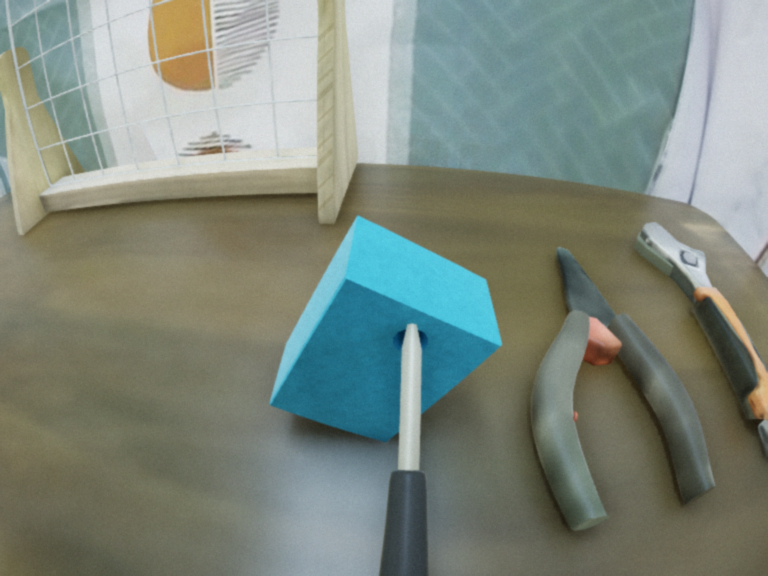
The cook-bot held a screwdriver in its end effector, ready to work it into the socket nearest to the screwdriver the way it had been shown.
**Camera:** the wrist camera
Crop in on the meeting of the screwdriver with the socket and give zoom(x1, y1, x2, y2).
zoom(330, 220, 520, 410)
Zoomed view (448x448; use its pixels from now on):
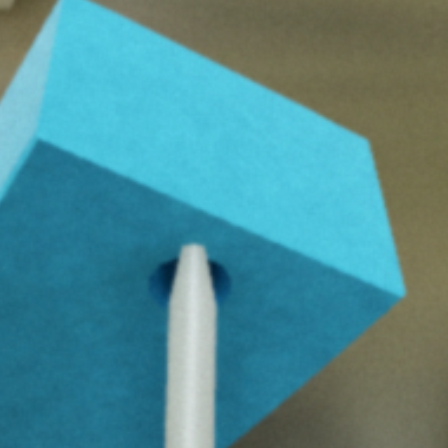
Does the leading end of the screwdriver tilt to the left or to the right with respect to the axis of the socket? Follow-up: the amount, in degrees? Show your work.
Leading end at [193, 248]
10 mm back along its center line: [191, 343]
If it were straight, that would be at [194, 323]
The difference has a component of 2.9 px to the left
At about 10.35 px/mm, that's 2.9 / 10.35 = 0.3 mm
Its tail end leans asin(0.3 / 10) = 2° that way, so its leading end points to the right
Answer: right, 2°
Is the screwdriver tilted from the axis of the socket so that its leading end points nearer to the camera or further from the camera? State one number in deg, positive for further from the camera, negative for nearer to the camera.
-26
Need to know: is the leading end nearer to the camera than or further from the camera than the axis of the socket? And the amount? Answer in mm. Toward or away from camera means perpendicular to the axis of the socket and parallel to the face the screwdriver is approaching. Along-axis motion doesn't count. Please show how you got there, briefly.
Leading end at [193, 248], socket at [190, 286]
Gap along the axis ≈ 0.7 mm
Pushed straight in, it lands at [193, 243]
Its miss has a component of 42.8 px nearer to the camera
Scale that way ≈ 6.51 px/mm
Offset = 42.8 / 6.51 = 6.6 mm
Answer: nearer, 6.6 mm
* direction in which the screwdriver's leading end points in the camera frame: [0.04, -0.91, 0.41]
